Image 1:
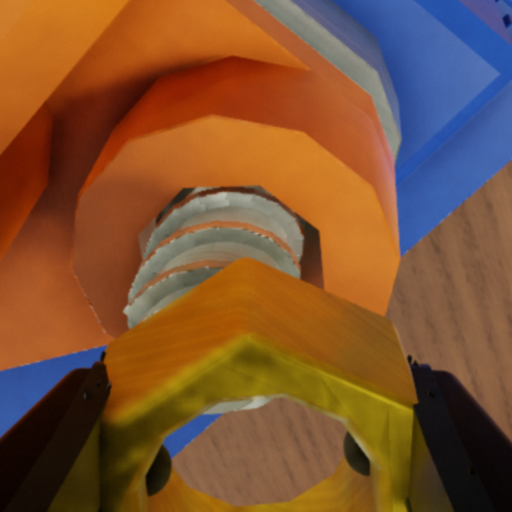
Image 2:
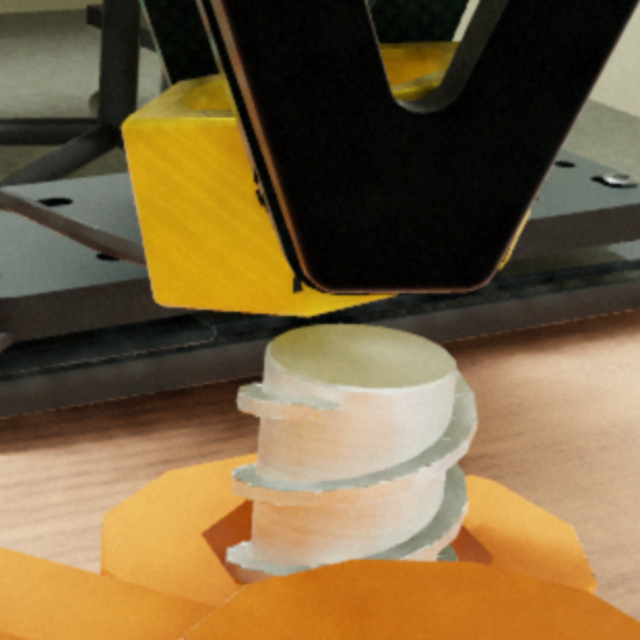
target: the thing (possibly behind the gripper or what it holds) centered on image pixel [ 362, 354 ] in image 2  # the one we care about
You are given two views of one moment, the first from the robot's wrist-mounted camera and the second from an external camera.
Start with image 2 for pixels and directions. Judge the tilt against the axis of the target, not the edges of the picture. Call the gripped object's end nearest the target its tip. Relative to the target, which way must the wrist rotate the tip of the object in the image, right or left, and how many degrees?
Left, 14 degrees
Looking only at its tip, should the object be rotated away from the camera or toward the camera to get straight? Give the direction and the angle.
Away from the camera, 4°
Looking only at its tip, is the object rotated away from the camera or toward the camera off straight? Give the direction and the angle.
Toward the camera, 4°
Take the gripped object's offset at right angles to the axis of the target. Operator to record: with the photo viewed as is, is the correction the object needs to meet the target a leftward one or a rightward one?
Rightward
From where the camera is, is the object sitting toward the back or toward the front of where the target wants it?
back
